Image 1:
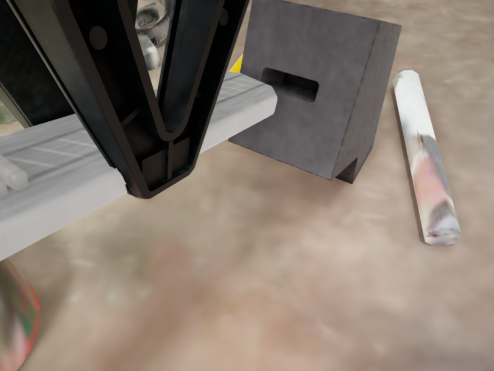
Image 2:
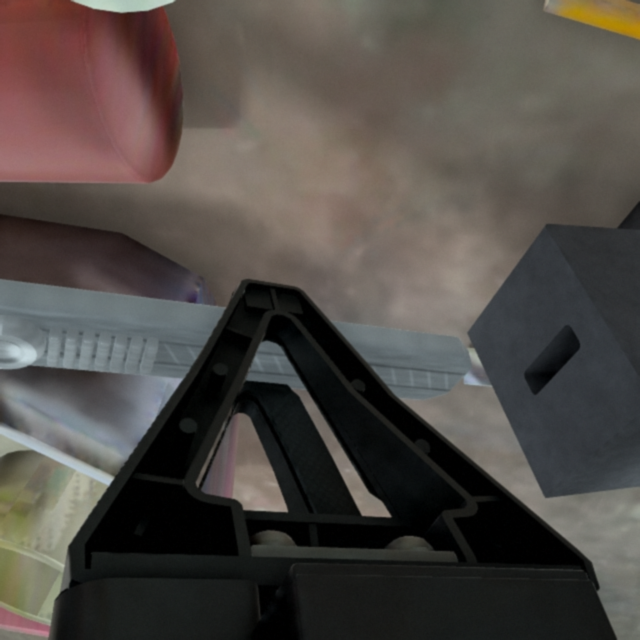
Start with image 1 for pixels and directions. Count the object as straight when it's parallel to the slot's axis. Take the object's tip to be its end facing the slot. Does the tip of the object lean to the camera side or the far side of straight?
It leans to the camera side, by 5°.
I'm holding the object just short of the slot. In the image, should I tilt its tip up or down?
Down
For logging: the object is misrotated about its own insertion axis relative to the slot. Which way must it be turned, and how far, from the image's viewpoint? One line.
counterclockwise 5 degrees
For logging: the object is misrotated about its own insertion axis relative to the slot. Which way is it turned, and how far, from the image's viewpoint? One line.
clockwise 5 degrees
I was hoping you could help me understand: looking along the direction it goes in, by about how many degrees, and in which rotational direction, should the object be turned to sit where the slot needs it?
5° counterclockwise
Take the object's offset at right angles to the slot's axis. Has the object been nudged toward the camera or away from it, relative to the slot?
Toward it
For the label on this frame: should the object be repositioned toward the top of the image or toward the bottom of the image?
Bottom
